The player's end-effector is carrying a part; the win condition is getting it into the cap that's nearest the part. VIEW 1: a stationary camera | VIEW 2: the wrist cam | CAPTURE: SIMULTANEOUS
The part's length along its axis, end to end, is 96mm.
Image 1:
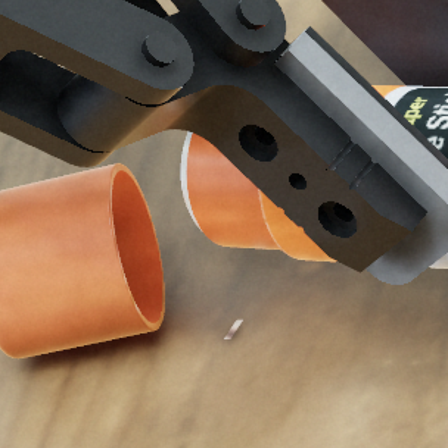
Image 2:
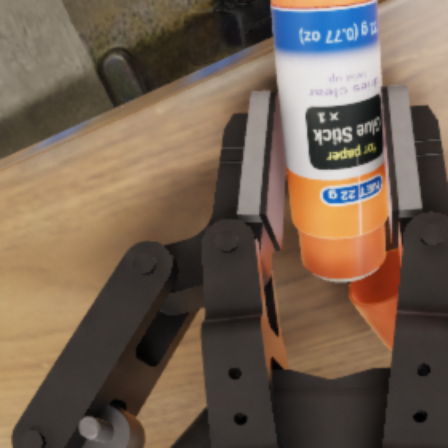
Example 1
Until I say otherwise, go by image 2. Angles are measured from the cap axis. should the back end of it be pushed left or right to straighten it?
left
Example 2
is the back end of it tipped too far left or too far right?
right
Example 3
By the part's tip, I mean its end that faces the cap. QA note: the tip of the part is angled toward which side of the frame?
Left
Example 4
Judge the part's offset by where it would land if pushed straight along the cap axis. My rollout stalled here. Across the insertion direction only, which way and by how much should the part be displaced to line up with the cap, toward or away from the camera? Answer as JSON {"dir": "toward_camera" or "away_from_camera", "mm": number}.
{"dir": "away_from_camera", "mm": 5}
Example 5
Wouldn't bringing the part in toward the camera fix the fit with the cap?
No
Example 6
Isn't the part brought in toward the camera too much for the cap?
Yes
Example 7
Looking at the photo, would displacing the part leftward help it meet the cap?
No
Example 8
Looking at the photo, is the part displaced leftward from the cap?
Yes
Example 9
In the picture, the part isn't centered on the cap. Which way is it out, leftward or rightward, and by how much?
Leftward, 8 mm
